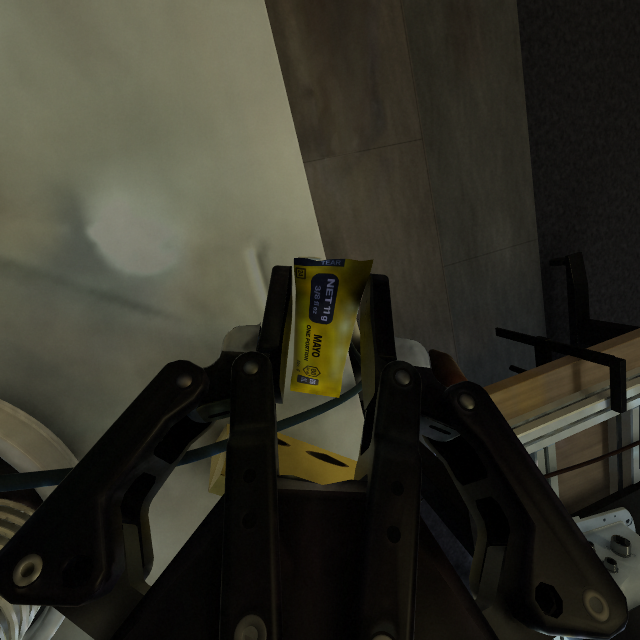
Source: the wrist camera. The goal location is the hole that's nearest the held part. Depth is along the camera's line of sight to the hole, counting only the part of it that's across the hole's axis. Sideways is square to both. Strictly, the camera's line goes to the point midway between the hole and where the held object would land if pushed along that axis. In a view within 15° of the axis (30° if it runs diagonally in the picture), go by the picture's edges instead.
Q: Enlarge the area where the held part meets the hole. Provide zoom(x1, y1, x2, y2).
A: zoom(160, 180, 490, 510)
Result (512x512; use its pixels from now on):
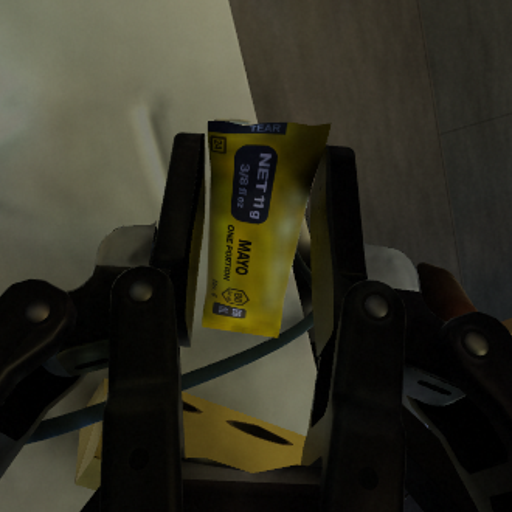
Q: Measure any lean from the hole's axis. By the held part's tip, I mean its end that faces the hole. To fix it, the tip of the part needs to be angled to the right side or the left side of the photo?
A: It needs to be angled to the left side.
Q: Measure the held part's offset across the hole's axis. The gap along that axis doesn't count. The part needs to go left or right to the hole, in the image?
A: Left
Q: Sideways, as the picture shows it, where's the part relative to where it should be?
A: Too far right
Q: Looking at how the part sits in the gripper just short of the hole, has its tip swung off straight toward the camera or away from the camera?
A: Its tip has swung 19° away from the camera.
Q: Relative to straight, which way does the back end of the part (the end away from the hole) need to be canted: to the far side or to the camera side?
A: Far side
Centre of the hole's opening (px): (166, 399)
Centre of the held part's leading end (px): (239, 332)
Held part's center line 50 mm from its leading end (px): (251, 250)
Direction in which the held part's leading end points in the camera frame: [-0.08, 0.67, 0.74]
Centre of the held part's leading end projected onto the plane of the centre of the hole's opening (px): (180, 403)
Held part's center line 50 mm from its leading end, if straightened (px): (310, 246)
